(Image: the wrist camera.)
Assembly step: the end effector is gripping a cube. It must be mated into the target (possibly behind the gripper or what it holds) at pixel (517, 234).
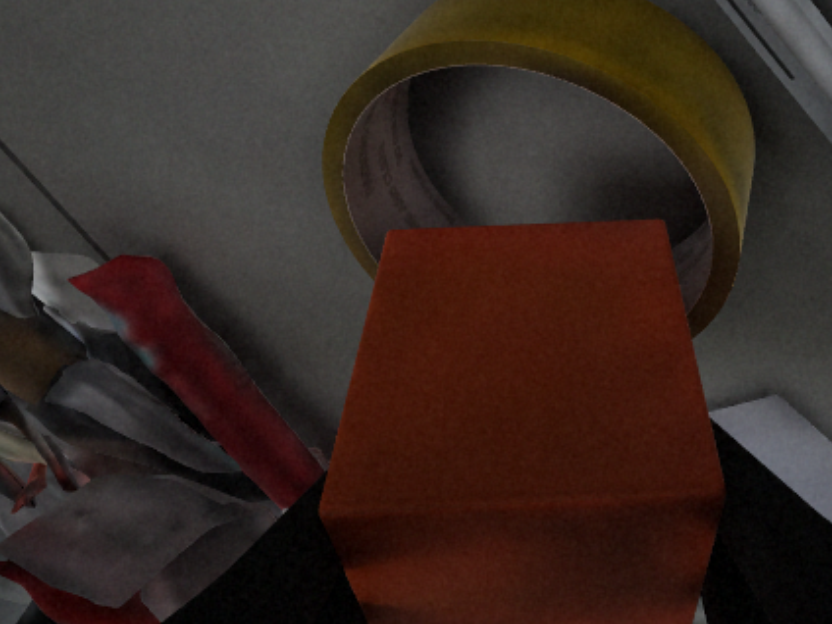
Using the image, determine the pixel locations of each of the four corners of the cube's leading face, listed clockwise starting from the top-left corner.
x=386, y=226, x=665, y=215, x=645, y=389, x=422, y=399
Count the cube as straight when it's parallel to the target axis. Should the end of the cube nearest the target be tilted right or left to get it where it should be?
right
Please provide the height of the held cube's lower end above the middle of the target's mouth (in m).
0.0114 m
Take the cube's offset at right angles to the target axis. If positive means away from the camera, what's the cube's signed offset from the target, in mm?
+7.8 mm
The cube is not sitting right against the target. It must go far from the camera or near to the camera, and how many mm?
Near to the camera, by 7.8 mm.
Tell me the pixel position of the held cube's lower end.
x=530, y=317
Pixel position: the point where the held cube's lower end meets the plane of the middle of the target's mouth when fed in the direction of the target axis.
x=547, y=276
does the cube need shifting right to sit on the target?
no
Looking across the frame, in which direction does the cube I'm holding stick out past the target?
To the right.
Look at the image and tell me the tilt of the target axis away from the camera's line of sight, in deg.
47 degrees
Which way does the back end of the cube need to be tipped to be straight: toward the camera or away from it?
The back end needs to be tipped away from the camera.
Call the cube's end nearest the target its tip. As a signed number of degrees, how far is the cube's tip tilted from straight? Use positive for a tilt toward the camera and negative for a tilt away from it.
-6°
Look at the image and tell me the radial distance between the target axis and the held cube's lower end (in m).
0.0121 m
